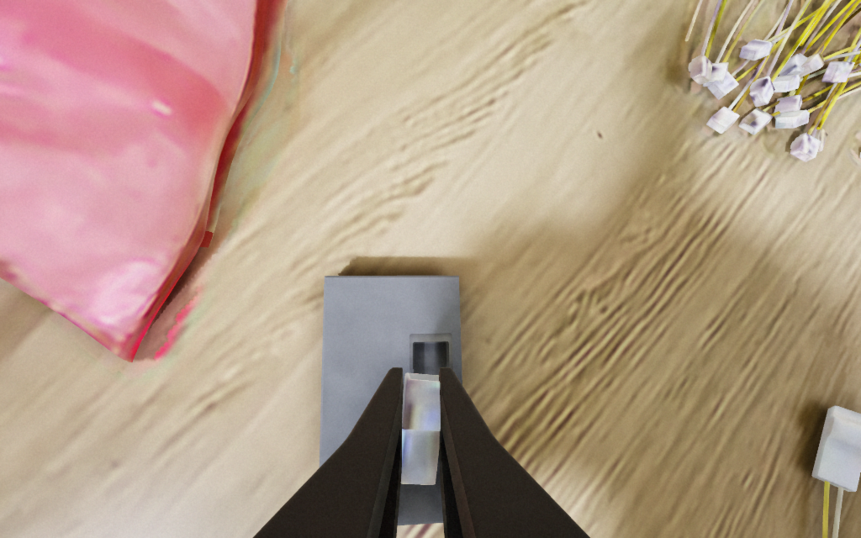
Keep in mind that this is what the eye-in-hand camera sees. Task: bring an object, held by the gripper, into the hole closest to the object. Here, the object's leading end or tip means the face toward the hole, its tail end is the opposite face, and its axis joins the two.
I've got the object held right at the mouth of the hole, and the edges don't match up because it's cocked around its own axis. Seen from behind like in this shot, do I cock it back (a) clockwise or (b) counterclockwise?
b
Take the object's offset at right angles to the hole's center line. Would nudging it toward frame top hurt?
No
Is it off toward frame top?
No
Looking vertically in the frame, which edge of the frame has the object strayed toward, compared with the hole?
The bottom edge
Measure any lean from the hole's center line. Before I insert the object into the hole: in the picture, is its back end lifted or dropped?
Dropped
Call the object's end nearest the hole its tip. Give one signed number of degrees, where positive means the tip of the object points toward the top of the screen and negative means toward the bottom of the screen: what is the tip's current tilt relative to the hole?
10
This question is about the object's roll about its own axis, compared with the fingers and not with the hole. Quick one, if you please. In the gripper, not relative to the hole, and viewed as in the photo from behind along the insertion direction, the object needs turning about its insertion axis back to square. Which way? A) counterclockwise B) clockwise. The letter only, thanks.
A
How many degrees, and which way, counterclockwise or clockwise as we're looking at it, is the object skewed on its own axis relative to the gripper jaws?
6 degrees clockwise
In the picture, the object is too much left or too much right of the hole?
Too much left
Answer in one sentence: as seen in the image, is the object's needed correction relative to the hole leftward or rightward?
Its needed correction is rightward.
